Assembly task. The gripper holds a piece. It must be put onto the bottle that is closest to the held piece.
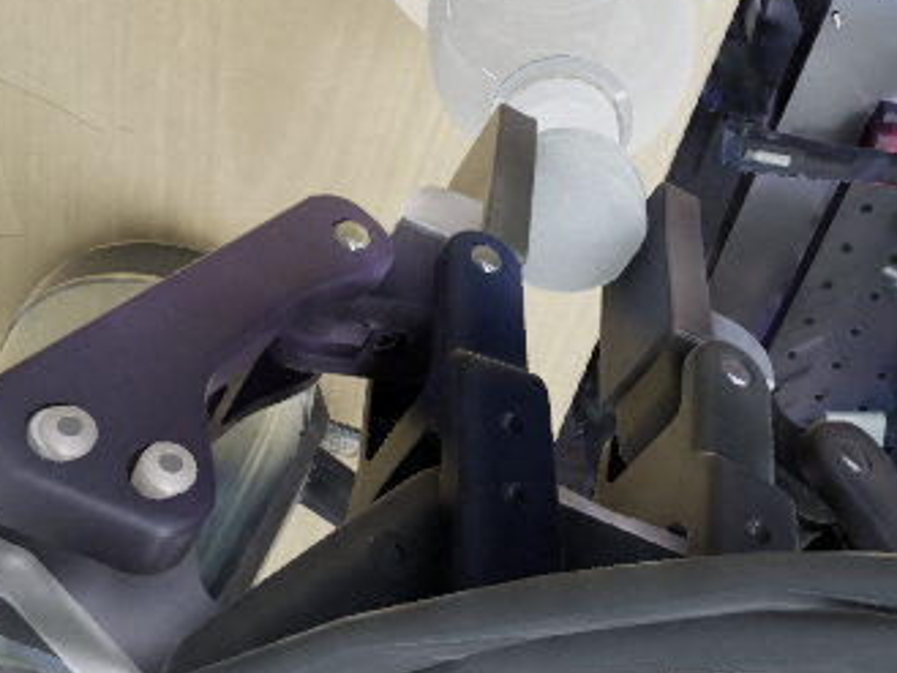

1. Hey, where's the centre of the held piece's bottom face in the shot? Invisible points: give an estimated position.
(564, 196)
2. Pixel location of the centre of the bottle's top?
(561, 149)
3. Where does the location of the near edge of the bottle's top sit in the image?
(560, 99)
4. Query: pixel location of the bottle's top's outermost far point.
(562, 197)
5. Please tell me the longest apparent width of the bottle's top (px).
114
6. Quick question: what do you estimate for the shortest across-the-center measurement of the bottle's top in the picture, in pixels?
96
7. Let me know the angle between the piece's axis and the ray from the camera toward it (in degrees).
31
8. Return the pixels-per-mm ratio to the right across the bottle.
5.2
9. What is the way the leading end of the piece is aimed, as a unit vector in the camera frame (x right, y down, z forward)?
[0.07, -0.46, 0.88]
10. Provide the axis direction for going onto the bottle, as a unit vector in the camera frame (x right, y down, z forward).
[0.09, -0.51, 0.86]
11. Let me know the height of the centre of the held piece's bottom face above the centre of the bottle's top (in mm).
19.5
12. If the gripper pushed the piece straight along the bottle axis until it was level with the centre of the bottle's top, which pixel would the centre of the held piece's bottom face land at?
(563, 140)
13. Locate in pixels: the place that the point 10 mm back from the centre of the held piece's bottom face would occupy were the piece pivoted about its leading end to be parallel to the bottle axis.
(565, 229)
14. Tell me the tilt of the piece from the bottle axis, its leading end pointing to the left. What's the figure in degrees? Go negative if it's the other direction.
1
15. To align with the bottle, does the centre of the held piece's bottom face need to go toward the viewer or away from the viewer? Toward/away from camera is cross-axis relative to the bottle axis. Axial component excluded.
Away
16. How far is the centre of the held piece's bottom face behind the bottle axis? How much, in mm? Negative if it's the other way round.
-2.1
